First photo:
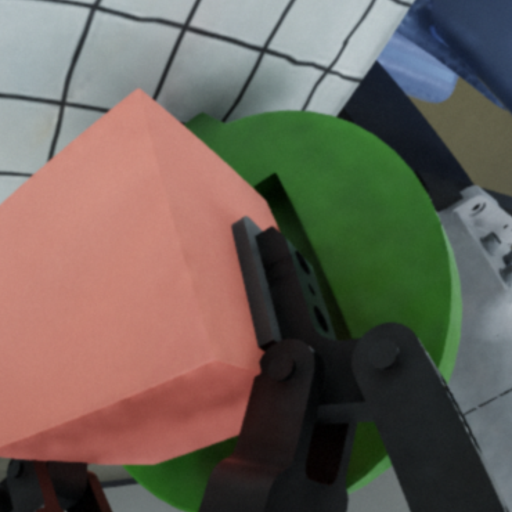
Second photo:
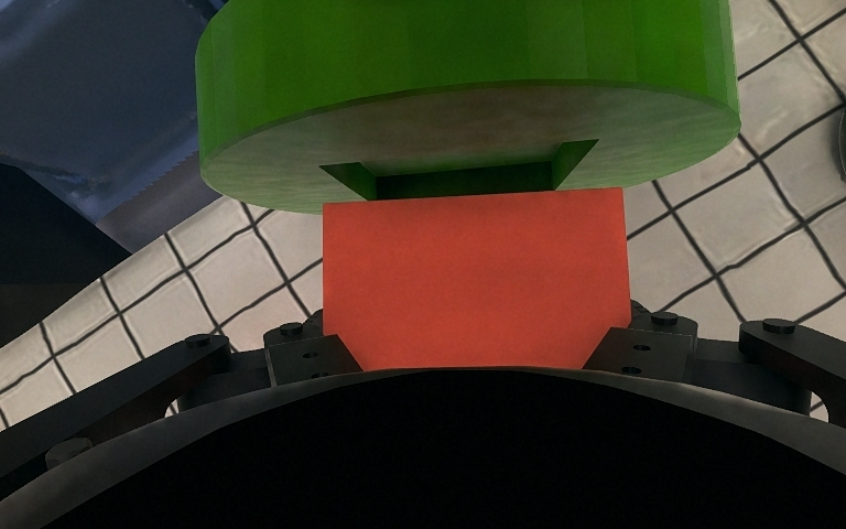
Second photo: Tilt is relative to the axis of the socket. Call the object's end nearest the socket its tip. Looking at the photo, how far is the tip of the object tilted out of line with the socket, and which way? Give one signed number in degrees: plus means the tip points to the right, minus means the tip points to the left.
2°
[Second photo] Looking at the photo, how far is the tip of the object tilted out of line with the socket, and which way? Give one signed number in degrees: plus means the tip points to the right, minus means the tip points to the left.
2°
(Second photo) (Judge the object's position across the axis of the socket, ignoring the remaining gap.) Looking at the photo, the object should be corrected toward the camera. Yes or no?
No
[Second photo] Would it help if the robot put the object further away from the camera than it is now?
Yes
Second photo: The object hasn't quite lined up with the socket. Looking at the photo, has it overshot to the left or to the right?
It has overshot to the right.
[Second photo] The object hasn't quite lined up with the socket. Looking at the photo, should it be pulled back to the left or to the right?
It should be pulled back to the left.
